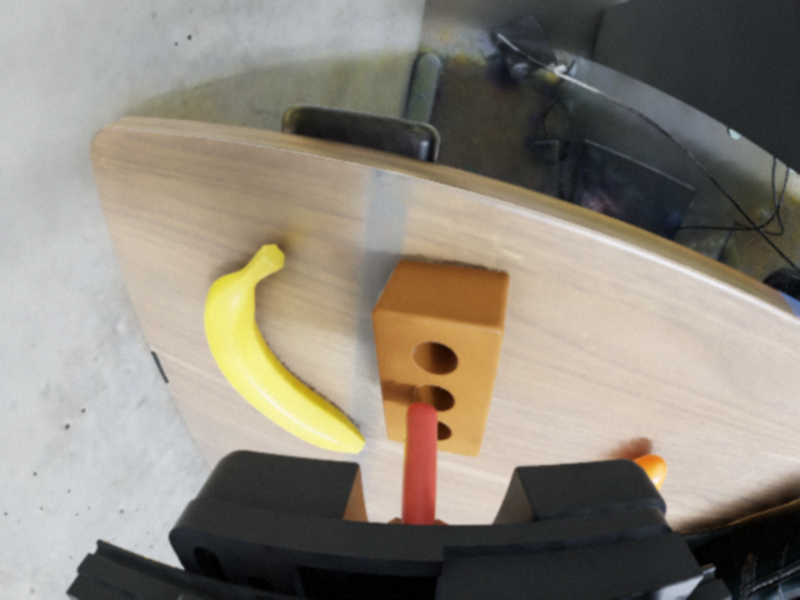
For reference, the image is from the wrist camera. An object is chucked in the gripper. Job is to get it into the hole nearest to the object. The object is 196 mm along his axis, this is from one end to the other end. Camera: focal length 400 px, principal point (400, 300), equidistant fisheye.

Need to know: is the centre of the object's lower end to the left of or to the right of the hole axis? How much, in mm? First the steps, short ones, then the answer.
Leading end at (421, 406), hole at (433, 398)
Gap along the axis ≈ 5.9 mm
Pushed straight in, it lands at (424, 397)
Its miss has a component of 9.4 px to the left
Scale that way ≈ 2.1 px/mm
Offset = 9.4 / 2.1 = 4.5 mm
Answer: 4.5 mm left

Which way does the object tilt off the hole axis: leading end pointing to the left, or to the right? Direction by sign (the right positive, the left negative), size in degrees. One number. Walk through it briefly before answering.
Leading end at (421, 406)
50 mm back along its center line: (409, 506)
If it were straight, that would be at (389, 501)
The difference has a component of 19.6 px to the right
At about 2.51 px/mm, that's 19.6 / 2.51 = 7.8 mm
Its tail end leans asin(7.8 / 50) = 9° that way, so its leading end points to the left
Answer: -9

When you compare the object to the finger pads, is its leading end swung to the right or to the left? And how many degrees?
4° right
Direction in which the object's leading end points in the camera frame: [0.13, -0.64, 0.76]
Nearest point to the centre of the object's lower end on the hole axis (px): (430, 408)
